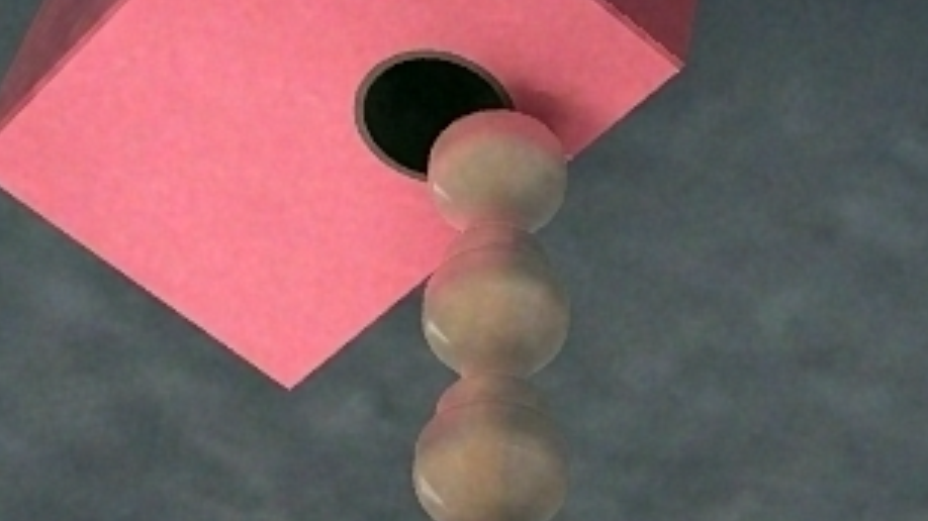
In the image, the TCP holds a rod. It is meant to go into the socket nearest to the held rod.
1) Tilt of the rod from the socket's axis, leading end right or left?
Left
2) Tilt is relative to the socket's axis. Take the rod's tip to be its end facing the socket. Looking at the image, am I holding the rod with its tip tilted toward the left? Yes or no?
Yes
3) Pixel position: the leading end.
(497, 157)
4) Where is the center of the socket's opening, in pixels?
(435, 118)
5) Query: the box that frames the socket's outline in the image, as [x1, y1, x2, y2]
[363, 58, 508, 176]
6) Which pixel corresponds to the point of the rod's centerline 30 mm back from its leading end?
(492, 427)
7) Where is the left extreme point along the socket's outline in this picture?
(363, 98)
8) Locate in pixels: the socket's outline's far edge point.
(420, 173)
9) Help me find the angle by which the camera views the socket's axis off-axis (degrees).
38.8°
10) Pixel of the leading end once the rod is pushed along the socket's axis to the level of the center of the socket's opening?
(504, 129)
